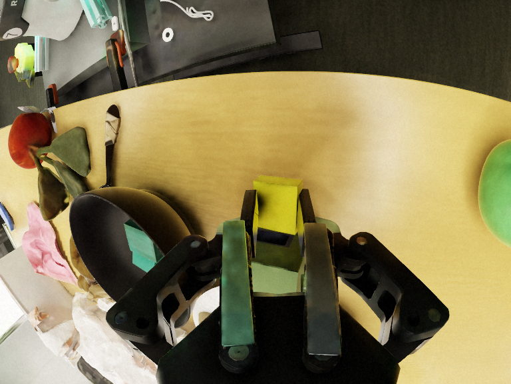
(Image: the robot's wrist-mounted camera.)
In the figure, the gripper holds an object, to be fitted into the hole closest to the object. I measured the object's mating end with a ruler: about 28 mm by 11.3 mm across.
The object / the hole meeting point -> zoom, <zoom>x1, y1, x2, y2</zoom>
<zoom>210, 150, 350, 290</zoom>
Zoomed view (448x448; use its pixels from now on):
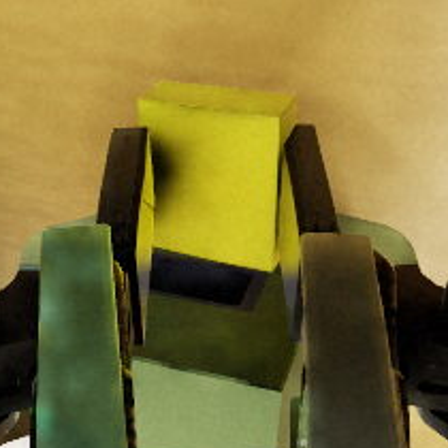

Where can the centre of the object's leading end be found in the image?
(216, 246)

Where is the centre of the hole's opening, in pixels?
(182, 278)

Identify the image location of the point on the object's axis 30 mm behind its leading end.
(216, 109)

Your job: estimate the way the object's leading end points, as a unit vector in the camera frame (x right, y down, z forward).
[0.04, 0.92, 0.40]

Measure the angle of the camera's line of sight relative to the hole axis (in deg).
55 degrees

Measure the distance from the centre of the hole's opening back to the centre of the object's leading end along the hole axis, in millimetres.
12.9 mm

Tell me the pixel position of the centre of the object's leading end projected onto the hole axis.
(182, 228)

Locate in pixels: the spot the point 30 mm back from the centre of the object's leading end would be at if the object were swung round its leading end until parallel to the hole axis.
(218, 111)

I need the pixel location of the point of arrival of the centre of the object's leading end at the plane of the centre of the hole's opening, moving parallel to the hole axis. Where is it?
(216, 297)

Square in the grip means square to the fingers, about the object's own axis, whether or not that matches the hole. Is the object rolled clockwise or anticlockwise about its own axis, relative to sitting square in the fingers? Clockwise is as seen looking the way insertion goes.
clockwise

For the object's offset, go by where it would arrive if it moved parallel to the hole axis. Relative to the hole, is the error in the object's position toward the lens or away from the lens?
Toward the lens

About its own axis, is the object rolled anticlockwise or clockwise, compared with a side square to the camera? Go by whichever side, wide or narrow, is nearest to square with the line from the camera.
clockwise

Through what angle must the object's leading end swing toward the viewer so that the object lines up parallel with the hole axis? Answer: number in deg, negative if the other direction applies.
-1

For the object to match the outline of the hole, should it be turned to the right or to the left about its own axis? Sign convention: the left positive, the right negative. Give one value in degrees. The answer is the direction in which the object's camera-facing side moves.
-5

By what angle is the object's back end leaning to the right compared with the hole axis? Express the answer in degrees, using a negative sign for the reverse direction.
-1

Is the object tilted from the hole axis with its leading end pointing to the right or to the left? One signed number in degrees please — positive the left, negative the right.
-1
